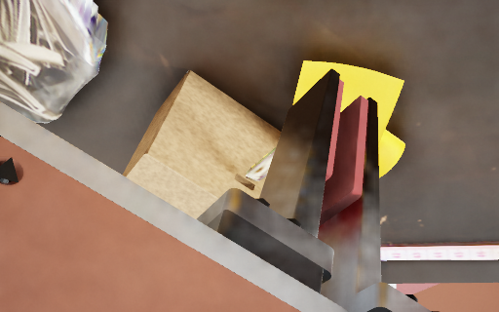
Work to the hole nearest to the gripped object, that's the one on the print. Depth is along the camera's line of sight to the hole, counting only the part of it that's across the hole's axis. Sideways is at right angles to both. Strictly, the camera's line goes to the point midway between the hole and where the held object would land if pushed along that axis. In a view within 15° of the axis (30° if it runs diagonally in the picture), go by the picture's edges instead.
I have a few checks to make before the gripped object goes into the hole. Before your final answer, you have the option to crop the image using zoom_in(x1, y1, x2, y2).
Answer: zoom_in(200, 130, 300, 230)
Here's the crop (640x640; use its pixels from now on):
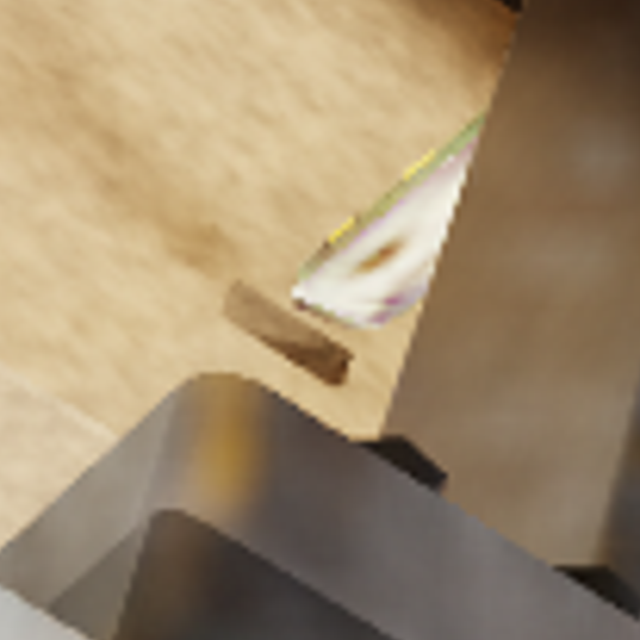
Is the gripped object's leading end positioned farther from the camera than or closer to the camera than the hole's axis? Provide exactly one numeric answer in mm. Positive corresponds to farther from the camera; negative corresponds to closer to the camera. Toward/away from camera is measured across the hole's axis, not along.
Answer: +0.2
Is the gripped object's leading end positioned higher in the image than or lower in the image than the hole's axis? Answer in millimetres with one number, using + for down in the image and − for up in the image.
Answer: +0.6
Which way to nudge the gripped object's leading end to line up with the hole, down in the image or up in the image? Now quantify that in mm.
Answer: 0.6 mm up
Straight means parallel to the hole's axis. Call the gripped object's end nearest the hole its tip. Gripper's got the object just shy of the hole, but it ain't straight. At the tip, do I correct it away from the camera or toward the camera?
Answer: Toward
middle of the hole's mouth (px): (286, 334)
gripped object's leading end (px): (324, 313)
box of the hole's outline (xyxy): [222, 281, 351, 386]
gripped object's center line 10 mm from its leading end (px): (416, 238)
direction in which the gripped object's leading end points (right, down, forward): [-0.53, 0.46, 0.71]
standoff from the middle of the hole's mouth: 3.2 mm
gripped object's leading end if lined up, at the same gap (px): (316, 308)
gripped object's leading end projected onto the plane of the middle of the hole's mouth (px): (295, 340)
